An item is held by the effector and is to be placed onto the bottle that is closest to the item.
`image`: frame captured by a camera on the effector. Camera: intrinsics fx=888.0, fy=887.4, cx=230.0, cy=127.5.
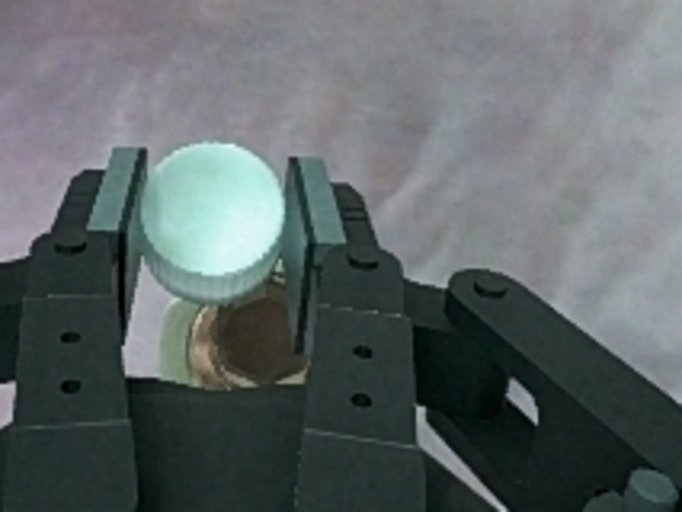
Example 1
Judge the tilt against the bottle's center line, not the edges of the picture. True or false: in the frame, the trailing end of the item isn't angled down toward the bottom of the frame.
True
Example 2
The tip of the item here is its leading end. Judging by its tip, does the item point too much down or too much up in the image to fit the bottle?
down
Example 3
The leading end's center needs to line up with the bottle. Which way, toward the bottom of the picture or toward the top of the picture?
Down
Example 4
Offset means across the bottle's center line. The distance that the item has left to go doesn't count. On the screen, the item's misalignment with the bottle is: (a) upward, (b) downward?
(a) upward
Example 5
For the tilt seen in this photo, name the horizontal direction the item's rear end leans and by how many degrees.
Right, 4°
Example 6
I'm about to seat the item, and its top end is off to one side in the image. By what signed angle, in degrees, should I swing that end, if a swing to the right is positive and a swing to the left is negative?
-4°
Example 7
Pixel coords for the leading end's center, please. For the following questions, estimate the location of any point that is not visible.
[211, 238]
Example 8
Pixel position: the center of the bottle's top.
[264, 329]
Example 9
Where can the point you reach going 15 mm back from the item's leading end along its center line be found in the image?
[212, 208]
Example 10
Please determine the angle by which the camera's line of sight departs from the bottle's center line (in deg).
13 degrees
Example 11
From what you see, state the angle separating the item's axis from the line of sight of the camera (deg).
22 degrees
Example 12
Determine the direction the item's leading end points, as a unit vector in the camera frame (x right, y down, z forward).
[-0.03, 0.49, 0.87]
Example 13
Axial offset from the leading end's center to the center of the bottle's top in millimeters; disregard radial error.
Hard to tell from nearly end-on: roughly 13 to 33 mm. A side view would help.
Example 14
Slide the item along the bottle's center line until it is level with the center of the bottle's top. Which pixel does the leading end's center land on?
[216, 260]
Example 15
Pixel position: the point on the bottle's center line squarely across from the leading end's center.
[263, 311]
